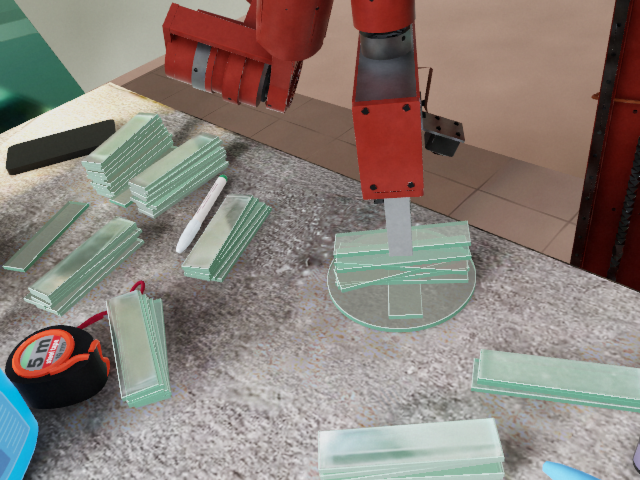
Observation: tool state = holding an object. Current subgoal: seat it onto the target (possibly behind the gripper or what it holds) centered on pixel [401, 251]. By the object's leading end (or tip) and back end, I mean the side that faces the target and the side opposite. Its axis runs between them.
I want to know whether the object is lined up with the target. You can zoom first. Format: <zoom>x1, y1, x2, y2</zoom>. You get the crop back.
<zoom>260, 110, 520, 370</zoom>
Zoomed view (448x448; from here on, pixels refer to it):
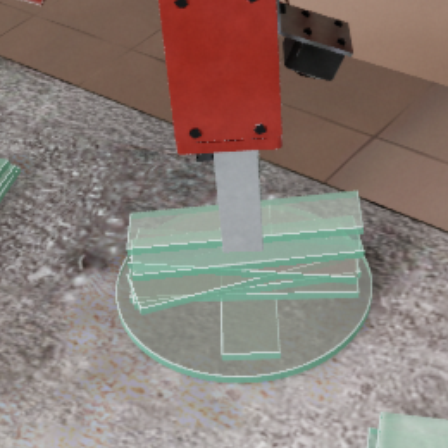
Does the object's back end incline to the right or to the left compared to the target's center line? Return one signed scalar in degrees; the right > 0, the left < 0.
-4
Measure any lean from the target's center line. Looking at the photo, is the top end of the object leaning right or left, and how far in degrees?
Left, 4°
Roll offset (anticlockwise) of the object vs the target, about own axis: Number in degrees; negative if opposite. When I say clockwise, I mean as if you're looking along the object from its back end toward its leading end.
-6
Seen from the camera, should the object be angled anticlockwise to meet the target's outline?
Yes
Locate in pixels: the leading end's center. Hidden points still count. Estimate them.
x=242, y=226
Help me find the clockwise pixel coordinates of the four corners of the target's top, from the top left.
x=129, y=238, x=353, y=214, x=364, y=250, x=131, y=275
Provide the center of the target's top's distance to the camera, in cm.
57.7 cm
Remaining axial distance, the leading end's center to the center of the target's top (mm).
13.0 mm
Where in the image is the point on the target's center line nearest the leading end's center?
x=242, y=225
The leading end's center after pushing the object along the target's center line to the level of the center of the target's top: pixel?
x=244, y=244
